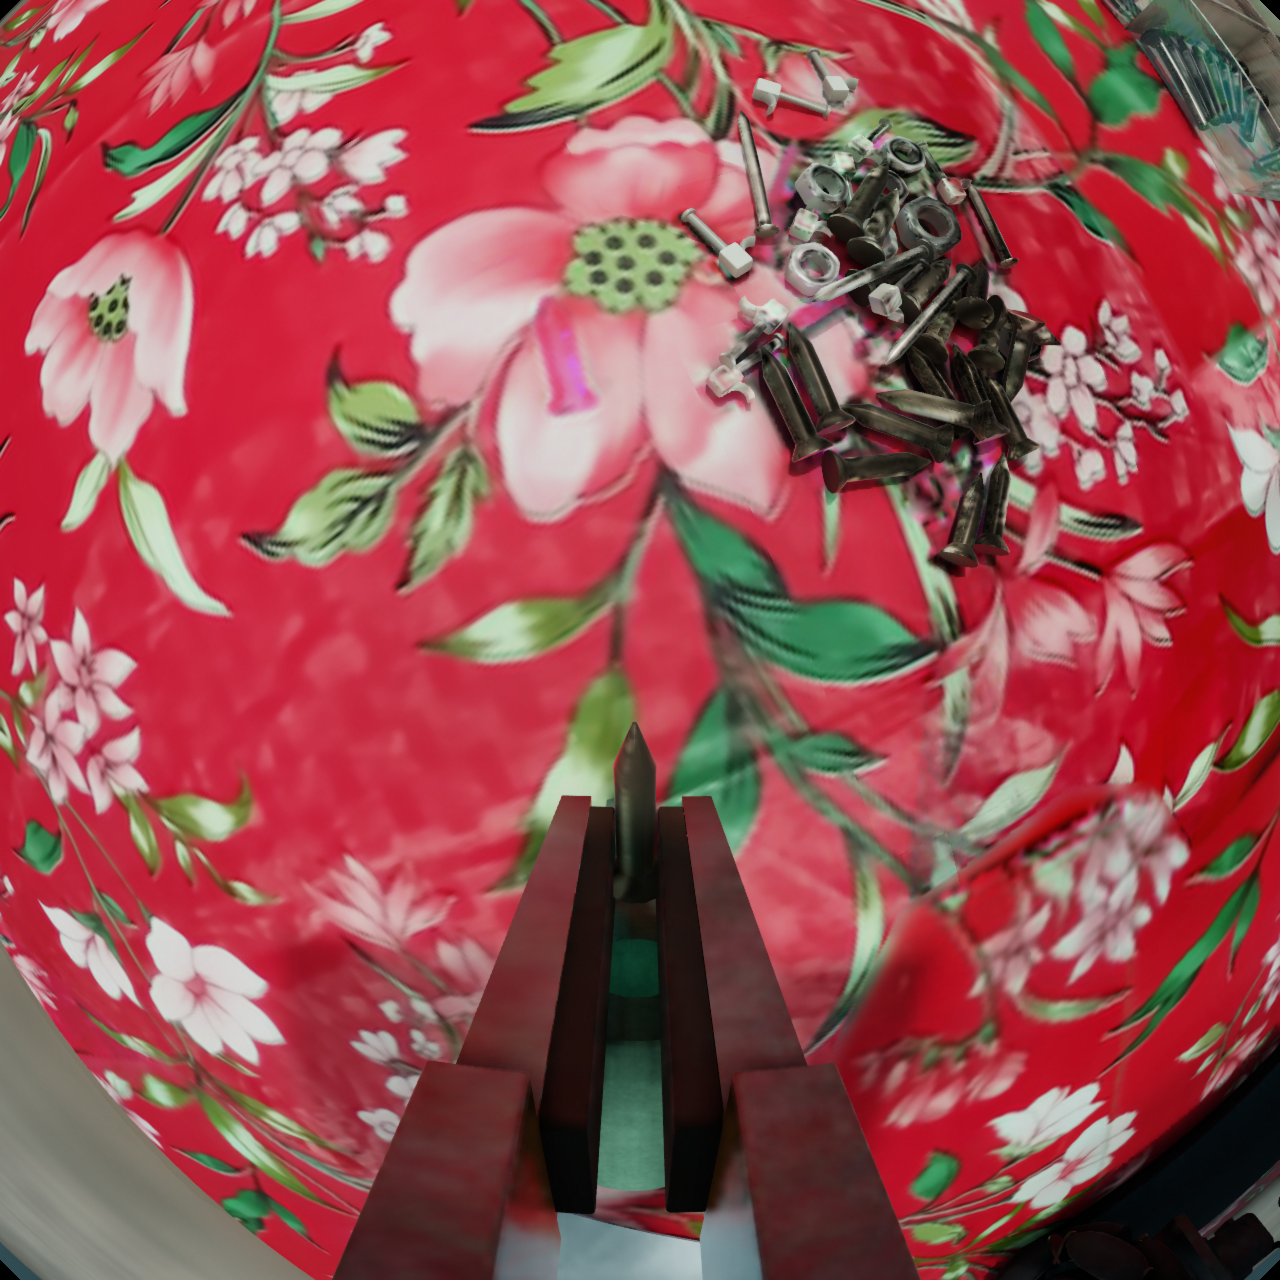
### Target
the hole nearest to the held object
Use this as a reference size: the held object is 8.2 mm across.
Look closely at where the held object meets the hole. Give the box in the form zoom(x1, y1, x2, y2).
zoom(400, 630, 830, 1060)
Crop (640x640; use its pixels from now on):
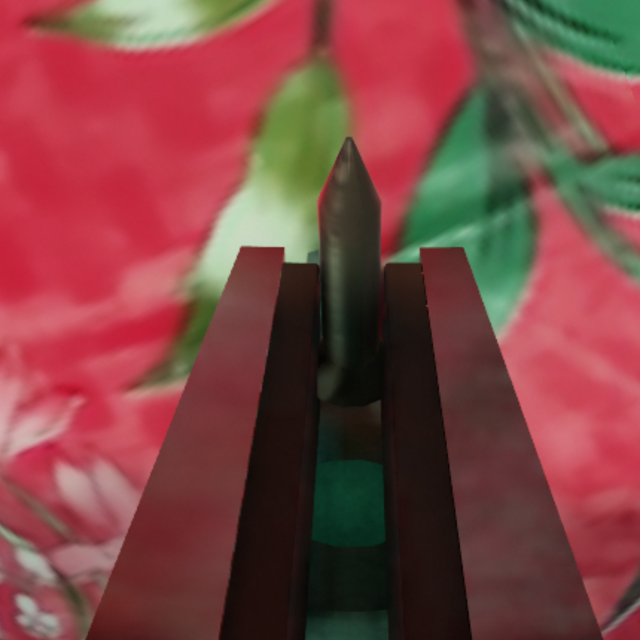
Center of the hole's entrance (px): (351, 500)
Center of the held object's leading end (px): (350, 370)
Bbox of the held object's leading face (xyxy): [302, 335, 399, 406]
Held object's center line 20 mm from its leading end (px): (349, 186)
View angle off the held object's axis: 40°
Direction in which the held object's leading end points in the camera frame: [0.00, 0.89, 0.46]
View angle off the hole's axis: 52°
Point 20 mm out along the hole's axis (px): (354, 275)
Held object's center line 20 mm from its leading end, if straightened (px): (354, 144)
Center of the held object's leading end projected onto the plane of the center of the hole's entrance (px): (349, 437)
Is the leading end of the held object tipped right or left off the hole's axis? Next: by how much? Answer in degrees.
Right, 1°
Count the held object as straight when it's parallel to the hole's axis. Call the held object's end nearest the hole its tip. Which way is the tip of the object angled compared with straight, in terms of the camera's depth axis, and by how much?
Away from the camera, 20°
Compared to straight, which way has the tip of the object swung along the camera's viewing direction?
Away from the camera
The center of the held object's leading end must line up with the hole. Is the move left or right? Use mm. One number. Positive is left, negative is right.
-0.2
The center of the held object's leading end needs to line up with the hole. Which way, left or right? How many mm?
Right, 0.2 mm
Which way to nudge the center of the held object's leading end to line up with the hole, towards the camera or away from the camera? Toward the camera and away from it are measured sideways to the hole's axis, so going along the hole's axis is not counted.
Towards
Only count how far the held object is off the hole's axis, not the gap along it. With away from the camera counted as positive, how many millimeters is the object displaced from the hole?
9.3 mm
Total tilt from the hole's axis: 20°
